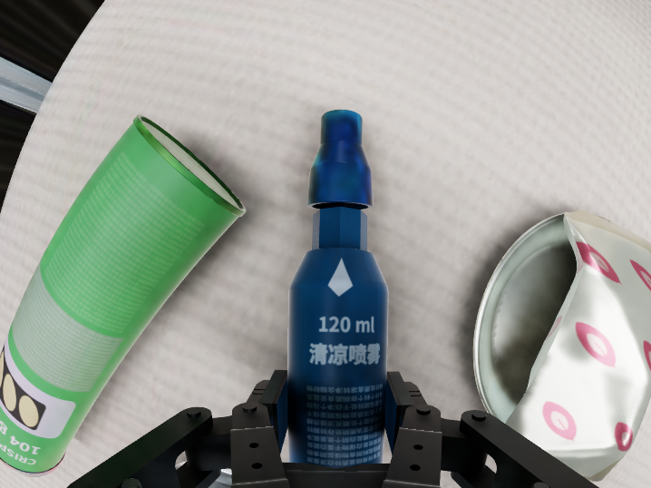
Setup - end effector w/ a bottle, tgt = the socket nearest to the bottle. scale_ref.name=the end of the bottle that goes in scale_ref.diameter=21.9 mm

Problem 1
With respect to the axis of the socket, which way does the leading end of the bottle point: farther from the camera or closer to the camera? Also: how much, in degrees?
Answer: Farther, 11 degrees
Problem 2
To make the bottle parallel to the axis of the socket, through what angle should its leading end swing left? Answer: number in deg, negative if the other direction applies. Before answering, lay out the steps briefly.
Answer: Leading end at (340, 215)
50 mm back along its center line: (337, 330)
If it were straight, that would be at (338, 327)
The difference has a component of 0.9 px left
At about 2.3 px/mm, that's 0.9 / 2.3 = 0.4 mm
Its back end leans asin(0.4 / 50) = 0° that way
Answer: 0
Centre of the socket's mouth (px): (340, 206)
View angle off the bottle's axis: 72 degrees
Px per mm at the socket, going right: 2.3
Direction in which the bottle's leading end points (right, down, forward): [0.02, -1.00, -0.01]
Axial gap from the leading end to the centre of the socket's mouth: 4.1 mm
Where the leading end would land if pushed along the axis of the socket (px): (340, 206)
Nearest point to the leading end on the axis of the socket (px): (340, 215)
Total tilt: 11 degrees
